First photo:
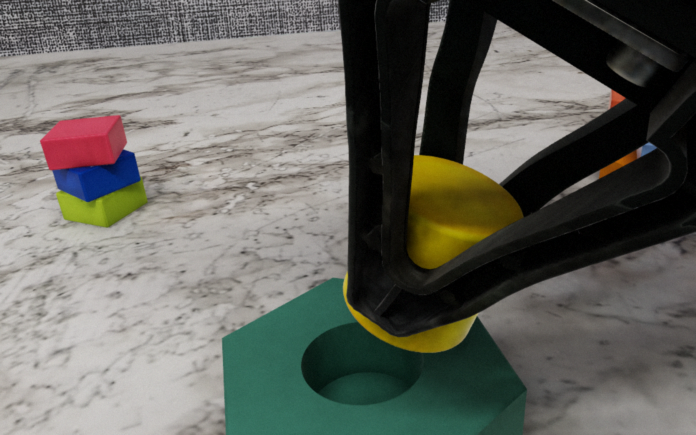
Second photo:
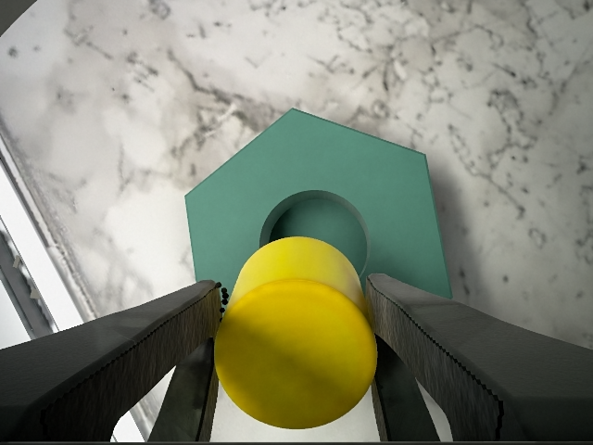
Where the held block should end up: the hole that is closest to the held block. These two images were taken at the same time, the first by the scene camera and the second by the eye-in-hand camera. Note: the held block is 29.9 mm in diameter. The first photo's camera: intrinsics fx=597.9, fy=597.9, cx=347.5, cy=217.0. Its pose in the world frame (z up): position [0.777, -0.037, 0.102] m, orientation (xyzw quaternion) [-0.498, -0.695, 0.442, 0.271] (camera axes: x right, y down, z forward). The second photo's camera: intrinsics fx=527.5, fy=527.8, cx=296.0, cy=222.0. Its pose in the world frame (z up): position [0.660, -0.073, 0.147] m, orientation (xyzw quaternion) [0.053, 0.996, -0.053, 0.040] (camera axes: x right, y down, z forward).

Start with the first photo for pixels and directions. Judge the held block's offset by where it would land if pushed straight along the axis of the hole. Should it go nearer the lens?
No
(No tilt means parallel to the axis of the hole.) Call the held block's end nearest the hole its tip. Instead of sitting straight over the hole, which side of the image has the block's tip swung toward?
Left
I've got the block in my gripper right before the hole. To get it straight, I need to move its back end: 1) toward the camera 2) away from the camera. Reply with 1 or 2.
2
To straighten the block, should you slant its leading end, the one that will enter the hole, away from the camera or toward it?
toward
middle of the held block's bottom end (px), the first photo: (405, 304)
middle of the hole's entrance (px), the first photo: (362, 359)
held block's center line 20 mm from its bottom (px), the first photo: (435, 235)
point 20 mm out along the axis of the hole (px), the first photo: (357, 295)
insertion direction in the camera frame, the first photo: [0.06, 0.88, 0.46]
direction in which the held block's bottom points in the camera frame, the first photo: [-0.26, 0.80, 0.53]
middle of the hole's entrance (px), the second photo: (314, 244)
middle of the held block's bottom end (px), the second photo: (298, 296)
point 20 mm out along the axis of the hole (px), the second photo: (310, 240)
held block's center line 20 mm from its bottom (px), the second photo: (296, 333)
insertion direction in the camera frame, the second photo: [0.09, 0.10, 0.99]
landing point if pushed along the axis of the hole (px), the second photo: (305, 293)
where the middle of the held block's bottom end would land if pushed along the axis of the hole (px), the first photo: (407, 380)
